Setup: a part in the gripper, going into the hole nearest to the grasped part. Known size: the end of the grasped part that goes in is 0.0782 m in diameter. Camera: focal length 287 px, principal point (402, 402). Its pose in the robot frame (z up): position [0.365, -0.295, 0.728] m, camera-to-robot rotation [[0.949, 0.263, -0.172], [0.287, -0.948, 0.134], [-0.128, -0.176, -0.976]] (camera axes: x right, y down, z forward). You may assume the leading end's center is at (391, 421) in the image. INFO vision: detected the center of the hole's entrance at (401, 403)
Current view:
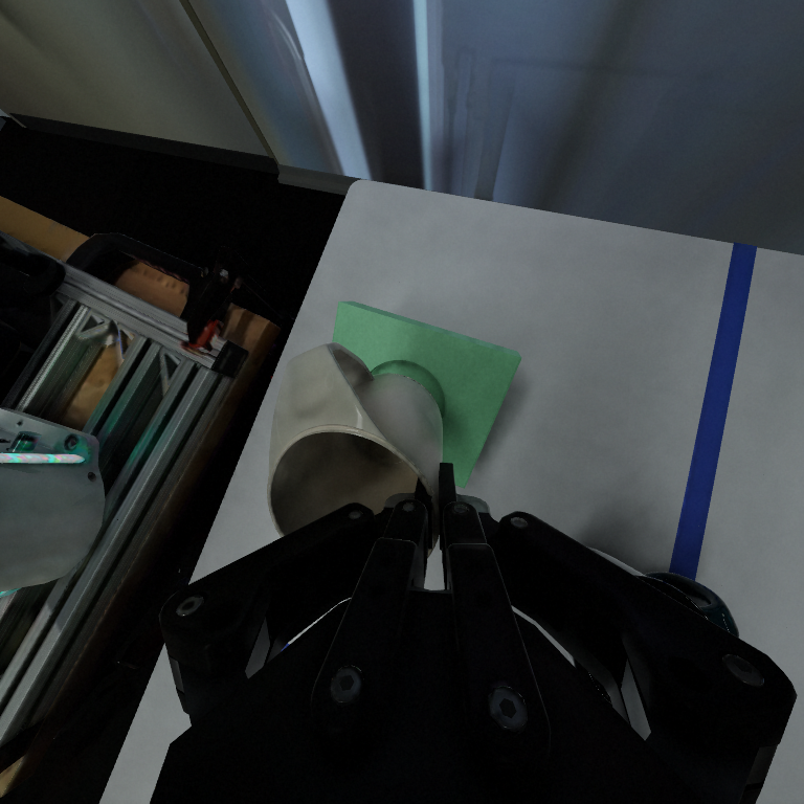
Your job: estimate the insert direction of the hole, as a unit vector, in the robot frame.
[0.00, 0.51, -0.86]
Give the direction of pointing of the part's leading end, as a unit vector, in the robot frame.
[-0.10, 0.48, -0.87]
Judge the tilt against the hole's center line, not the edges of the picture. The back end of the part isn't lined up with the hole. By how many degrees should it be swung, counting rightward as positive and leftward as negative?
-6°
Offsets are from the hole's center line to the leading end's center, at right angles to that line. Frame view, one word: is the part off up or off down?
up
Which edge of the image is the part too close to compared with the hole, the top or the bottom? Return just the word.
top
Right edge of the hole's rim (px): (445, 407)
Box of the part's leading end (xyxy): [344, 373, 441, 464]
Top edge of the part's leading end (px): (390, 372)
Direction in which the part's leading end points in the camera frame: [0.15, -0.33, 0.93]
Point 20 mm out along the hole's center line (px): (395, 410)
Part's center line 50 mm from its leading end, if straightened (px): (367, 453)
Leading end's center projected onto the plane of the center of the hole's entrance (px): (408, 398)
